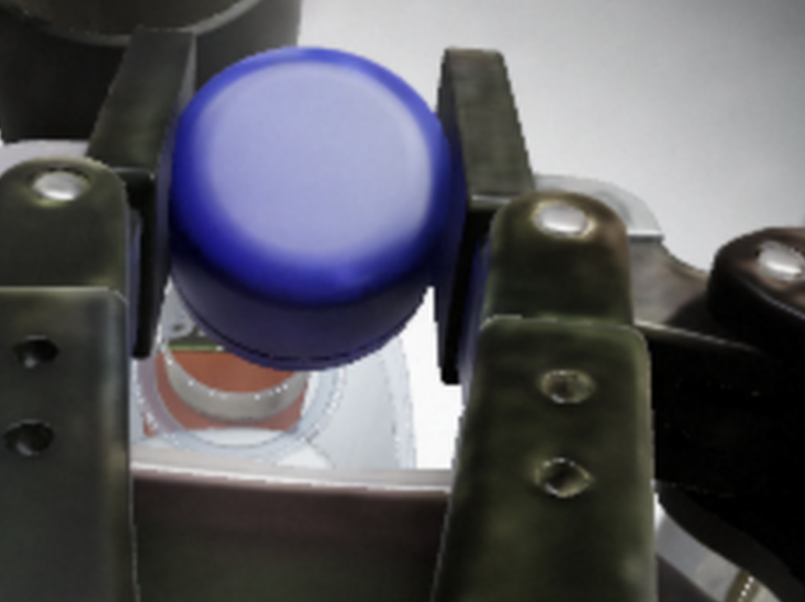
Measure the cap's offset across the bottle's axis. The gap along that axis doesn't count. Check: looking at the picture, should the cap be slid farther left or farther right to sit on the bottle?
Farther left

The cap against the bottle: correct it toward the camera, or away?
away

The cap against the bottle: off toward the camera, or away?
toward the camera
